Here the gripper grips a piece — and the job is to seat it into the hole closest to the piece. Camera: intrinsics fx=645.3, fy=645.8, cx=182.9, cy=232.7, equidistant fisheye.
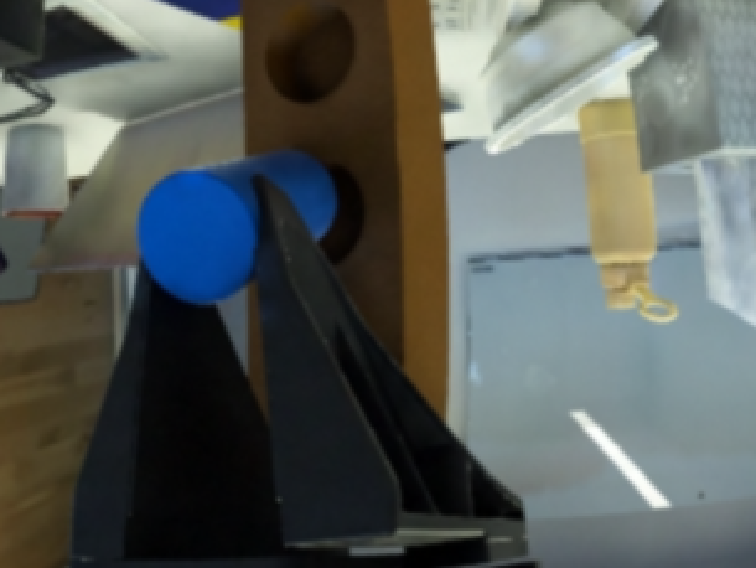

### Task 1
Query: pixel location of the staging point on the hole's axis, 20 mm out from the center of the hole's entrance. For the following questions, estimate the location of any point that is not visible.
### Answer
[277, 210]
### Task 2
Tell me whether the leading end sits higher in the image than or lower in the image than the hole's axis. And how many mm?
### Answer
3 mm higher
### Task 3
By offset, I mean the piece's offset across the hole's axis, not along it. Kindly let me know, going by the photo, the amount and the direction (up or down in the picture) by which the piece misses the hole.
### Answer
Up, 3 mm
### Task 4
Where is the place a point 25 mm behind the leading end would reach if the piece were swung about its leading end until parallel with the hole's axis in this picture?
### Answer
[236, 192]
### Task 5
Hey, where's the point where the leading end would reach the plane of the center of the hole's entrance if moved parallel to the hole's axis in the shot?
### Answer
[306, 201]
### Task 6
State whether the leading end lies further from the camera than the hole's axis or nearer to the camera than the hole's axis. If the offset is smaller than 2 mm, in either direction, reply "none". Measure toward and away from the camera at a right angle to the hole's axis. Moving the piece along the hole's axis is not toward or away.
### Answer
Further
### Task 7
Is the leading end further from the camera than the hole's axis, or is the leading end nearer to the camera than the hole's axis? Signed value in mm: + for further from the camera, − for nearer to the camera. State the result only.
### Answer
4
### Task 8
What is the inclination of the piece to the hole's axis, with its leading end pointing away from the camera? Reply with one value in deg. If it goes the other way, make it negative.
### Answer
16
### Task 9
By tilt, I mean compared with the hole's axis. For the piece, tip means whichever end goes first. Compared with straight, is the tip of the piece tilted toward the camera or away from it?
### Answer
The tip is tilted 16° away from the camera.
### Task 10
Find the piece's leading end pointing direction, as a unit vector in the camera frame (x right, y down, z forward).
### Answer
[0.49, -0.19, 0.85]
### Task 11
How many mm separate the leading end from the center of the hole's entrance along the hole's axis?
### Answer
9 mm
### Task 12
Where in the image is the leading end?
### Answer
[289, 199]
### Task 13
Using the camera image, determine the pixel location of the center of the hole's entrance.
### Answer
[315, 214]
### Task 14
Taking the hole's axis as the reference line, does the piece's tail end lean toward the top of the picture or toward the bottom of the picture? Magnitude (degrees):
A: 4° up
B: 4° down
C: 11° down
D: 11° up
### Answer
C
